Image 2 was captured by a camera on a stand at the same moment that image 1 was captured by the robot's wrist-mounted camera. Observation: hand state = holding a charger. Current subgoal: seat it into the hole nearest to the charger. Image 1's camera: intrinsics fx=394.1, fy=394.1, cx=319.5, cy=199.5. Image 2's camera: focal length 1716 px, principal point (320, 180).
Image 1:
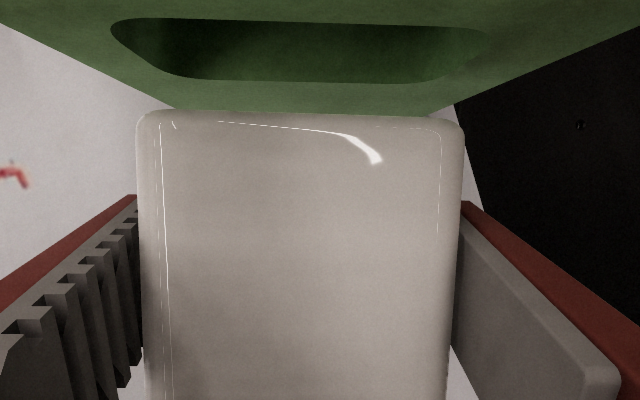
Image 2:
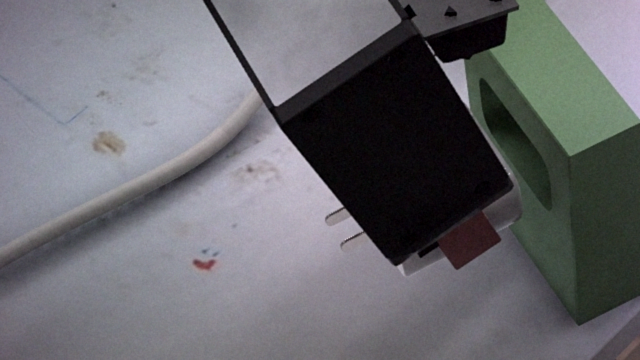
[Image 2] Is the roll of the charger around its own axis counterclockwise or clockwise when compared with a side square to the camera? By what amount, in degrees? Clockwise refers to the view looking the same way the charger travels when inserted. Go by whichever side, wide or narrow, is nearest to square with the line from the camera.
32° counterclockwise
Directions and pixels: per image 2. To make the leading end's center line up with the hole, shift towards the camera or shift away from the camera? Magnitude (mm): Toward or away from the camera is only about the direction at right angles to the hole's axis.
0.6 mm towards
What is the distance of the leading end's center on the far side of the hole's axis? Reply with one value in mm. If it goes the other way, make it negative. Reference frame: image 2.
0.6
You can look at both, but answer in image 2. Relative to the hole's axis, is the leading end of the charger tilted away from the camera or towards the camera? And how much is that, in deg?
3° towards
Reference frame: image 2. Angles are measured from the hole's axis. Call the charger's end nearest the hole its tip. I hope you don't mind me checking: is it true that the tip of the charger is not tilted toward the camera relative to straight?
No
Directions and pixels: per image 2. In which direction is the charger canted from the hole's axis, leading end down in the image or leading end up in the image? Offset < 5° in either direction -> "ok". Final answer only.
ok
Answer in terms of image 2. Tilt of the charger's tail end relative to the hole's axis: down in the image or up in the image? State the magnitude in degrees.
1° down
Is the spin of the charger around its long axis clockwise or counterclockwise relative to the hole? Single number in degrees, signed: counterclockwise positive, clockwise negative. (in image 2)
-2
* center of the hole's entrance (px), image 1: (304, 59)
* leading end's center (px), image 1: (303, 118)
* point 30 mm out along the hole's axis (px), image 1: (302, 246)
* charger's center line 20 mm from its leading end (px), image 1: (301, 239)
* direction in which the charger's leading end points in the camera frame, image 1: [0.02, -0.99, -0.13]
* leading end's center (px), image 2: (492, 155)
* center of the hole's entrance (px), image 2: (515, 144)
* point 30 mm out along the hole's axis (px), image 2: (441, 179)
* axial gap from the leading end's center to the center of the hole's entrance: 9.1 mm
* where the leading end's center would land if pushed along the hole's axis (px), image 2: (515, 145)
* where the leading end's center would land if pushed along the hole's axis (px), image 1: (304, 61)
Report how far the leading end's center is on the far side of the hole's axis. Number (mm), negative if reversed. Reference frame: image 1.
0.7
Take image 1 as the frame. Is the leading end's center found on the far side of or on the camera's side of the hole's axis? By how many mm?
0.7 mm to the far side
